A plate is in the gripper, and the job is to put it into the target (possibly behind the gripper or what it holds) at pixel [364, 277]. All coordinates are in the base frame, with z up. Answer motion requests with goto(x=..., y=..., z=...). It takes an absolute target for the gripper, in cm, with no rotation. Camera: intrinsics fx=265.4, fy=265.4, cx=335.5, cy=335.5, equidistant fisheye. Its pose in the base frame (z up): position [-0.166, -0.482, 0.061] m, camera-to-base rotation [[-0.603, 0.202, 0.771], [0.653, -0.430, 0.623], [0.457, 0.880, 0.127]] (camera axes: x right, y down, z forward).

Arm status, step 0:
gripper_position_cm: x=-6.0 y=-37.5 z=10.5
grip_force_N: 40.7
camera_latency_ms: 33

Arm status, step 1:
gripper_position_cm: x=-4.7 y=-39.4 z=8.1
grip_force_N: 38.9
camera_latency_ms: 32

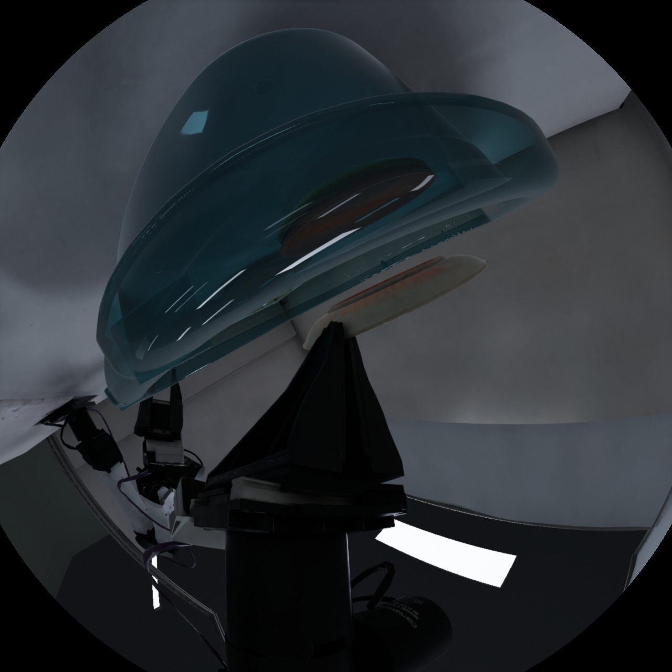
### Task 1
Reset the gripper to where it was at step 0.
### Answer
goto(x=-6.0, y=-37.5, z=10.5)

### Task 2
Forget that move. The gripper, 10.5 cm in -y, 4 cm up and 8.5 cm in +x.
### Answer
goto(x=3.8, y=-49.9, z=12.1)

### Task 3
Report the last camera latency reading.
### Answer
32 ms
